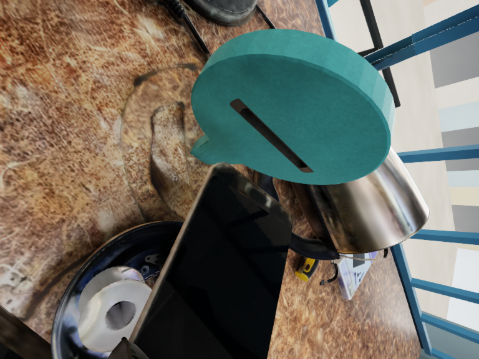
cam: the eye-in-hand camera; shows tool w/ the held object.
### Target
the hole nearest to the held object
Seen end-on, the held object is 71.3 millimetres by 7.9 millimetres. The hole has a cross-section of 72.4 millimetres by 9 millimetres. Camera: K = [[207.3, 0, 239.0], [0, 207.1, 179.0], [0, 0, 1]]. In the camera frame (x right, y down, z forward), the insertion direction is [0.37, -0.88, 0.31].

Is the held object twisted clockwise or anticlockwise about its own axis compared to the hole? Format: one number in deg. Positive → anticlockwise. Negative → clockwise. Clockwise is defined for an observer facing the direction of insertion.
3
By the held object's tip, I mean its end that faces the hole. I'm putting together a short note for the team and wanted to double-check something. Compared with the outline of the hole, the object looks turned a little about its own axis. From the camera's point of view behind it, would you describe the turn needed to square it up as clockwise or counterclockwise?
Clockwise
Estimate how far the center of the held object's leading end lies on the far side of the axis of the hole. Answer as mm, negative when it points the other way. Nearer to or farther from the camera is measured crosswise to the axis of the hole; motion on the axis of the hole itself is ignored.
-5
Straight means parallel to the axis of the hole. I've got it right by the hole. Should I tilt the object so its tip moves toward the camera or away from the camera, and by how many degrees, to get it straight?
Tip toward the camera, 10°
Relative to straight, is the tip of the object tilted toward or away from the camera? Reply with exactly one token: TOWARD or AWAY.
AWAY
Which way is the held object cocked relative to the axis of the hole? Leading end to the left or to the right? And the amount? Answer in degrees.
left, 3 degrees
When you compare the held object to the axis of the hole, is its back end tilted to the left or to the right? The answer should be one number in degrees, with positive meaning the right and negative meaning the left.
3
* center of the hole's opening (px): [276, 142]
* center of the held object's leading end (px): [258, 189]
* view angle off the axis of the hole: 59 degrees
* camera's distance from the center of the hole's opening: 15.6 cm
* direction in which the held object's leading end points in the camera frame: [0.31, -0.82, 0.48]
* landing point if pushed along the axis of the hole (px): [278, 138]
